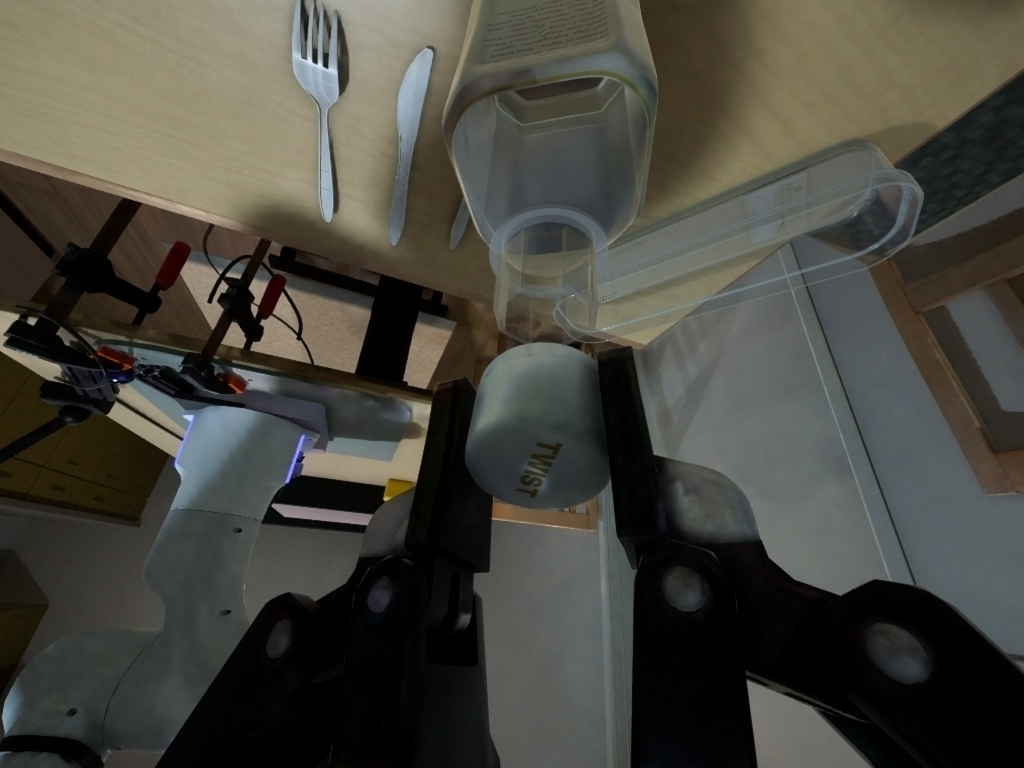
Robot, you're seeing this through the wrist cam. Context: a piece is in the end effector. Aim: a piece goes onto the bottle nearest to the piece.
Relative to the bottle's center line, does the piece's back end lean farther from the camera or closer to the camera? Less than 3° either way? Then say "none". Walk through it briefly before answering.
If it were straight, the piece would be seen about 65° from end-on
It's seen about 42° from end-on
Its back end leans 65 - 42 = 23° closer to the camera, so its leading end points farther from the camera
Answer: Closer

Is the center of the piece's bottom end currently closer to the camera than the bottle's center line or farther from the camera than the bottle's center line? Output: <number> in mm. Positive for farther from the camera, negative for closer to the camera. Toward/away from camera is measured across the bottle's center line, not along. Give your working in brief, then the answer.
Leading end at (543, 397), bottle at (545, 319)
Gap along the axis ≈ 18.7 mm
Pushed straight on, it lands at (545, 332)
Its miss has a component of 13.3 px farther from the camera
Scale that way ≈ 2.3 px/mm
Offset = 13.3 / 2.3 = 5.8 mm
Answer: 5.8
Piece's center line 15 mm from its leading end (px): (538, 445)
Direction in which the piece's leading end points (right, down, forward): [0.13, -0.64, 0.75]
